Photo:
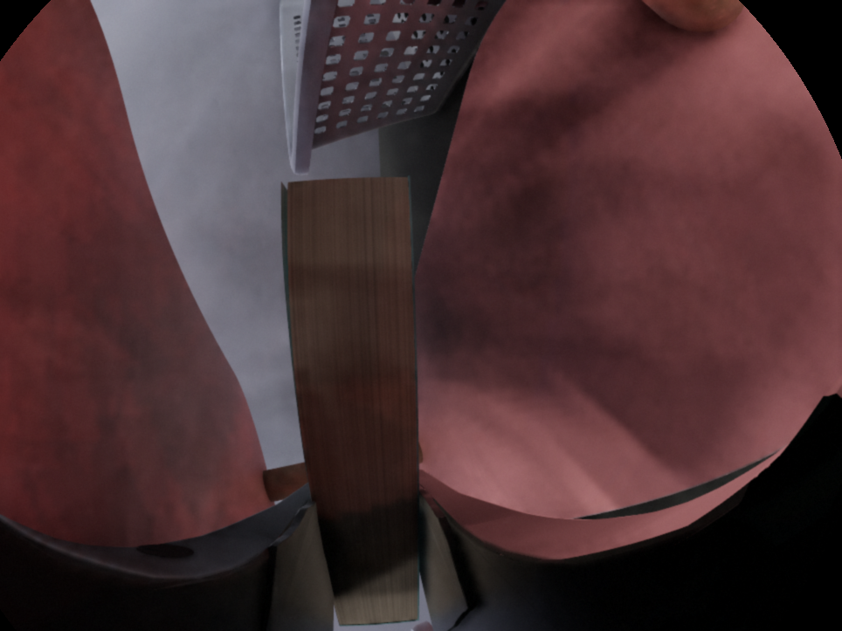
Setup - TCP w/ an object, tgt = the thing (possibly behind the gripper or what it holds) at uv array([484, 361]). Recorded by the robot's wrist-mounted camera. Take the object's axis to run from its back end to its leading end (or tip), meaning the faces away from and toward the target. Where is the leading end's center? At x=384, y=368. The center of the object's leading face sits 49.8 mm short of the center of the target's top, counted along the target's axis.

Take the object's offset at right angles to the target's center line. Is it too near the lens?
No
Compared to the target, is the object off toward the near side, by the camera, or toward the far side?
Toward the far side, 14.2 mm.
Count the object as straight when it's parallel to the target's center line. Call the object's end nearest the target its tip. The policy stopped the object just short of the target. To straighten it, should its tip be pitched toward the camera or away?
Its tip should be pitched away from the camera.
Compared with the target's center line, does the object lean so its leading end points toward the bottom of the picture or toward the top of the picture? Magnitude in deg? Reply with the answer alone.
10.0° down
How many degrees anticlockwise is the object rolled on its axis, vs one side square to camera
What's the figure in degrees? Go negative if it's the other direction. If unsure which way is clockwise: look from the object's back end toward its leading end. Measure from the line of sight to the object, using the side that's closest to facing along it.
-12.6
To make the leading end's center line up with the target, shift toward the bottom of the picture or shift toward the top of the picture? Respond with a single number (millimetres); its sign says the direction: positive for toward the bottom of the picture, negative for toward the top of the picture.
9.1
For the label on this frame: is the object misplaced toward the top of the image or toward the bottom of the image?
Top
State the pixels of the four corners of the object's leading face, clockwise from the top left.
x=409, y=175, x=418, y=620, x=379, y=414, x=372, y=265
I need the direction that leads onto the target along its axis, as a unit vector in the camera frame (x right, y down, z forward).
[0.94, -0.19, 0.29]
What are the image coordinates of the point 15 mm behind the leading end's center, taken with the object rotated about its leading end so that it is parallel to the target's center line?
x=356, y=375
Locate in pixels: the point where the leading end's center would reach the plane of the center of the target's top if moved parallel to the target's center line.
x=468, y=348
